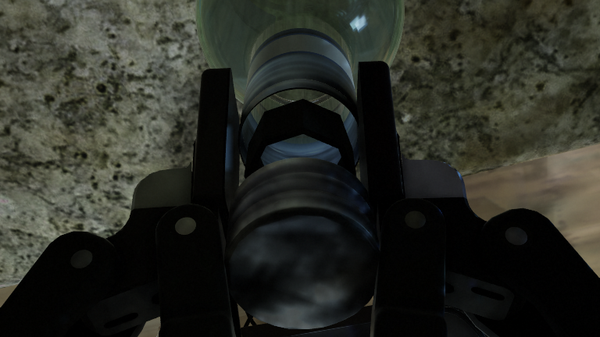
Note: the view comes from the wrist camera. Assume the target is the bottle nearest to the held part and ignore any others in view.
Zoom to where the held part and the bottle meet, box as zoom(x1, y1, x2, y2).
zoom(140, 40, 400, 300)
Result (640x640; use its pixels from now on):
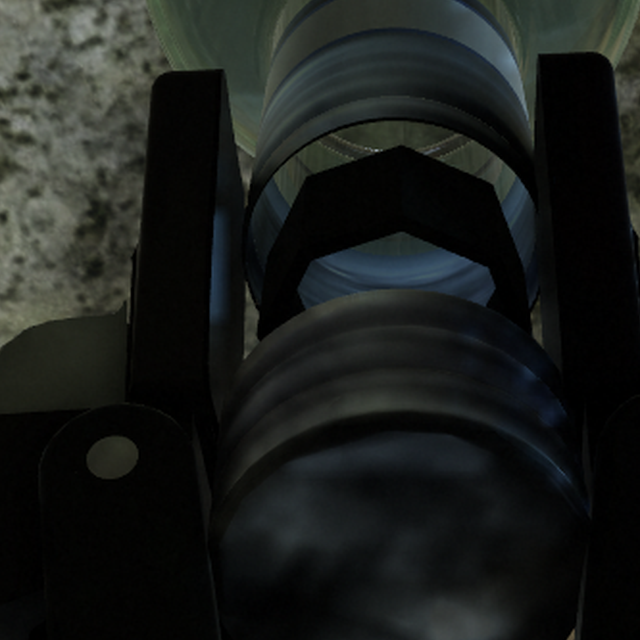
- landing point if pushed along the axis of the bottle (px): (396, 371)
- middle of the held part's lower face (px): (396, 431)
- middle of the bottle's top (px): (395, 341)
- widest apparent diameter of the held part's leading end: 353 px
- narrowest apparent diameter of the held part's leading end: 280 px
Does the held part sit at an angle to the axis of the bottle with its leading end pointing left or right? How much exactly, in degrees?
1° left
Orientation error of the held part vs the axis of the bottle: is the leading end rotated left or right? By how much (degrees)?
1° left
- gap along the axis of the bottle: 10 mm
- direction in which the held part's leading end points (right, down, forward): [-0.02, -0.55, 0.83]
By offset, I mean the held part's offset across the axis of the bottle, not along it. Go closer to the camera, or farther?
Closer.
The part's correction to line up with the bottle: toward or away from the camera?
Toward
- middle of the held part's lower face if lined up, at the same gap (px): (395, 400)
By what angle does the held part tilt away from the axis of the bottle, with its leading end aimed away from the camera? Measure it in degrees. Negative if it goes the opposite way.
-4
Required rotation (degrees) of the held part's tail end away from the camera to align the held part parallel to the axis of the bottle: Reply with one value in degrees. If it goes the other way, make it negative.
-4
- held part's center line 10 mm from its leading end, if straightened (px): (397, 501)
